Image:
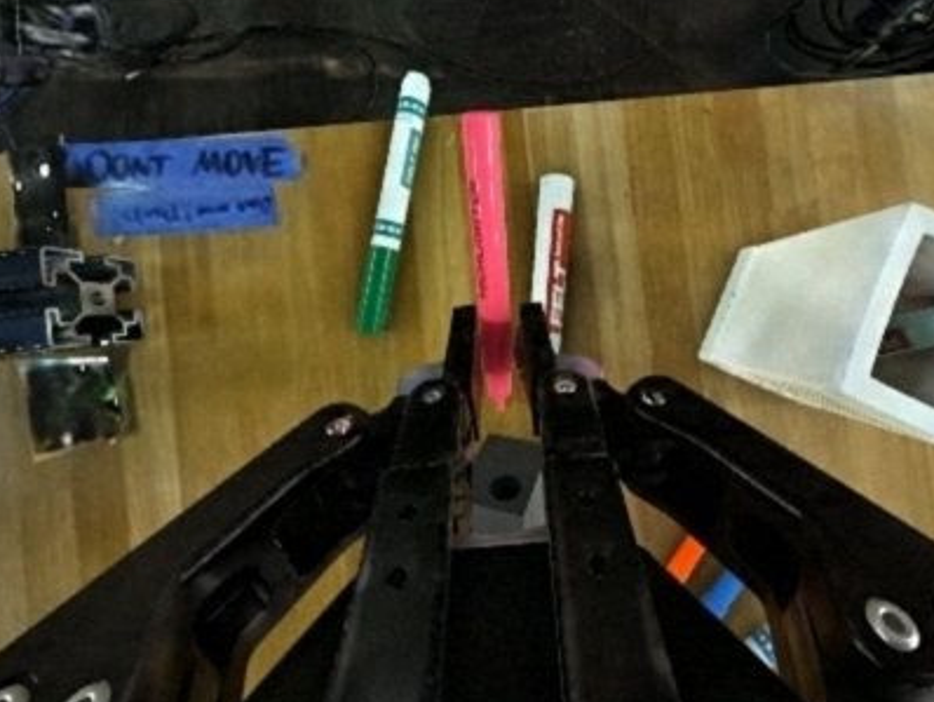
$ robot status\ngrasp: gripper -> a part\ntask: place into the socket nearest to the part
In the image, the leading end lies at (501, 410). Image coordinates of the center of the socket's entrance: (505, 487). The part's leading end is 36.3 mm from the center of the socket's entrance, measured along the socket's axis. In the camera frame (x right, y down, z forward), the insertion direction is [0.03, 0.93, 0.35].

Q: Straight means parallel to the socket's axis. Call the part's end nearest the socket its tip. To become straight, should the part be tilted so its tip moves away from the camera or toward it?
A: It should be tilted so its tip moves toward the camera.
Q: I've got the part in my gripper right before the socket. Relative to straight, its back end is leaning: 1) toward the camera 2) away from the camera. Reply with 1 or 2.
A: 1
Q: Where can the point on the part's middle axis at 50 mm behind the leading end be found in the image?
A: (492, 288)
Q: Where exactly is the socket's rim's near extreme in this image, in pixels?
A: (506, 500)
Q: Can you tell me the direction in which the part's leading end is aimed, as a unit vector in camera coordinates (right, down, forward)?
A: [0.02, 0.87, 0.49]
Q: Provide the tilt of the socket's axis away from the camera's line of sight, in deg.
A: 44 deg
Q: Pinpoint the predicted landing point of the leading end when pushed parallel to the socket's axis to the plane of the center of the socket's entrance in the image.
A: (506, 487)
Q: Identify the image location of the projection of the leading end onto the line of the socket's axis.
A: (500, 410)
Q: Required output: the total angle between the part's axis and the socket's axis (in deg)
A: 9 deg
